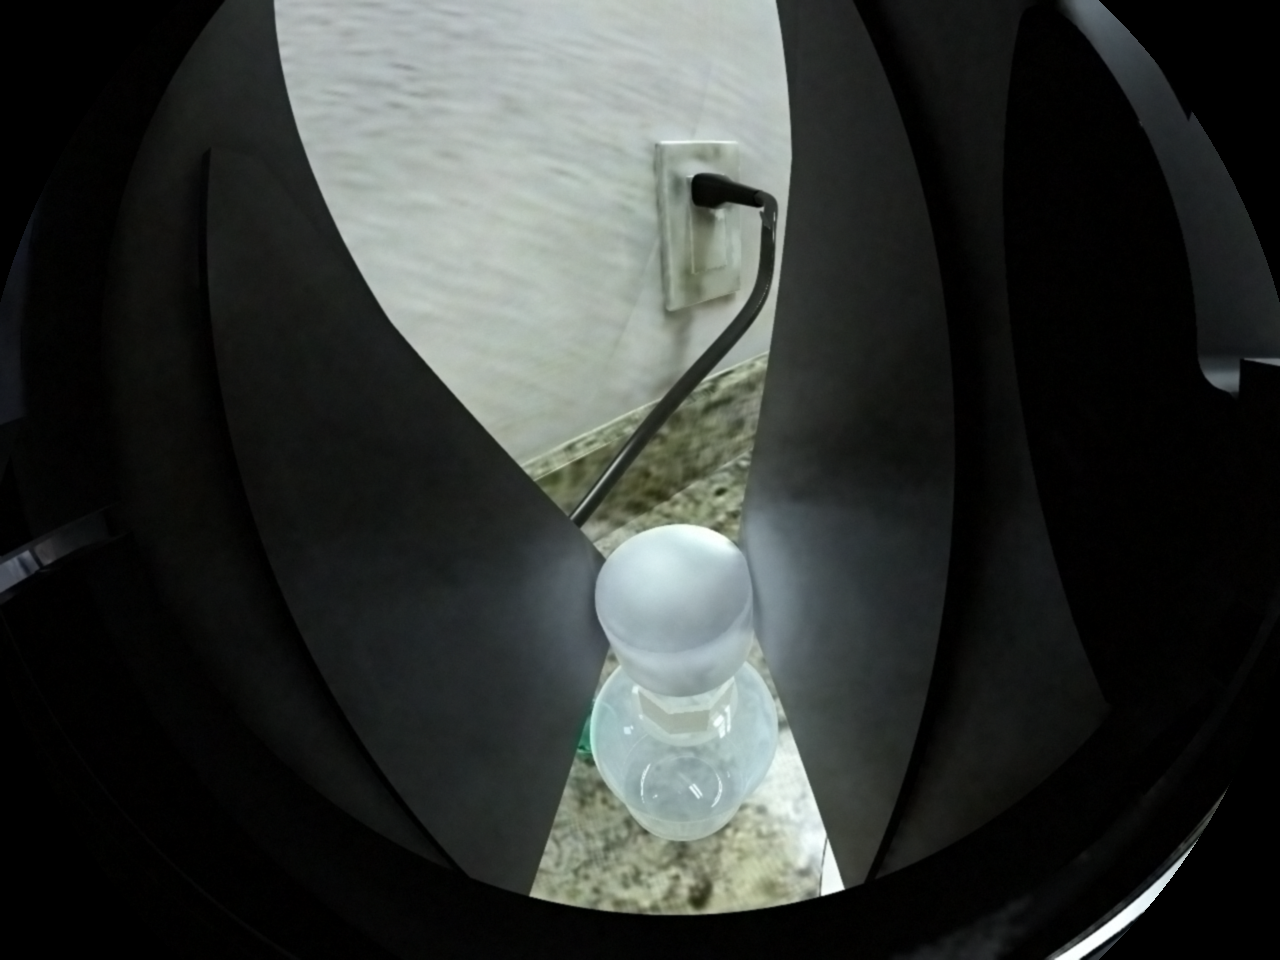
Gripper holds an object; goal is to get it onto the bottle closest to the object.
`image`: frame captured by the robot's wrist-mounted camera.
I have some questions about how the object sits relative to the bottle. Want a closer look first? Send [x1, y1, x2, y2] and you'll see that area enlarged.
[580, 520, 780, 720]
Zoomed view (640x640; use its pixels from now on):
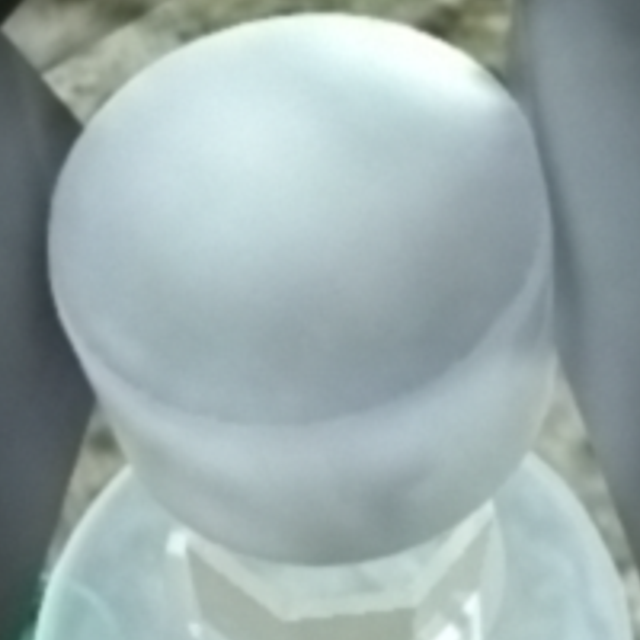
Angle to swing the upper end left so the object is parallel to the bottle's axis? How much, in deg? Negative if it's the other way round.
-6
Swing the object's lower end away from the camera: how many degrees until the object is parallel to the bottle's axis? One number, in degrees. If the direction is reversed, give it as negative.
-1
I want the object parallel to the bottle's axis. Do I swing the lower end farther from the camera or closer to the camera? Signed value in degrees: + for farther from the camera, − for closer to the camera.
-1
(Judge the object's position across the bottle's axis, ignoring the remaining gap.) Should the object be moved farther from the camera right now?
No
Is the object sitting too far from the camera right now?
Yes
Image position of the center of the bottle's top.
(333, 474)
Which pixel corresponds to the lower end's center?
(330, 361)
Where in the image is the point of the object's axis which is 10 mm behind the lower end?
(311, 281)
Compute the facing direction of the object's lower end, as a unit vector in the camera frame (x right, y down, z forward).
[0.19, 0.74, 0.65]
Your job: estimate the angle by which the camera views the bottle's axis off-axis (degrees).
25
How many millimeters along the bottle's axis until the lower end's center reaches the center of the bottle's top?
14.1 mm
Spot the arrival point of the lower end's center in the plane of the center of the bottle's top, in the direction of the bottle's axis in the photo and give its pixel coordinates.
(331, 456)
